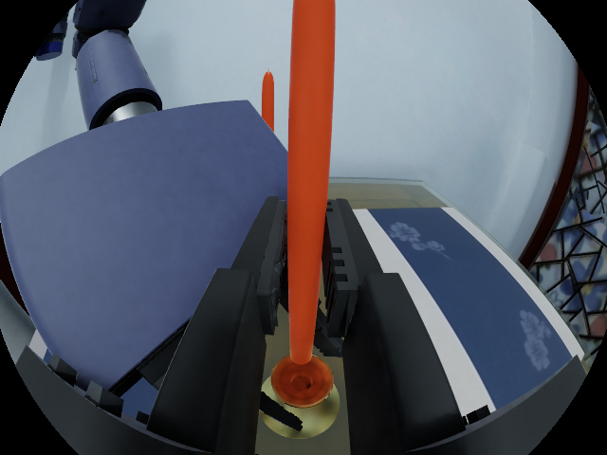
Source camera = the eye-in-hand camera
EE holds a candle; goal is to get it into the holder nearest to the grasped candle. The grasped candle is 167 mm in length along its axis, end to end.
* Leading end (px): (300, 356)
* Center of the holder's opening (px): (302, 378)
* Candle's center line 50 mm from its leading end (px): (303, 297)
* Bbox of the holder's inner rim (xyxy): [274, 355, 329, 404]
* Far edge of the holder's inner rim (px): (304, 355)
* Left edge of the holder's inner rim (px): (274, 375)
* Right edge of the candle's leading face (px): (311, 357)
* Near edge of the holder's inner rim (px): (299, 404)
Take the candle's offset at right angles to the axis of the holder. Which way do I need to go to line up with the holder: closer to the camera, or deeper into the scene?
Closer to the camera.
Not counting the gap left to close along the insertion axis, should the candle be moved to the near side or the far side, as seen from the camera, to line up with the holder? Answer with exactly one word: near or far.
near
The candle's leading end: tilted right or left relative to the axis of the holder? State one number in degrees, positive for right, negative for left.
1
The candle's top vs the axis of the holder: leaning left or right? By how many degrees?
Left, 1°
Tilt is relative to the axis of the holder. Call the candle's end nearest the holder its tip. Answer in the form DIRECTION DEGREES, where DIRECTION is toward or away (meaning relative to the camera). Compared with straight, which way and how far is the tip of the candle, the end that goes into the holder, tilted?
toward 3
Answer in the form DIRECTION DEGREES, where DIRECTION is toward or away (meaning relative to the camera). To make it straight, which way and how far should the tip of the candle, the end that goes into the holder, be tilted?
away 3
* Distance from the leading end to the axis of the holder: 11 mm
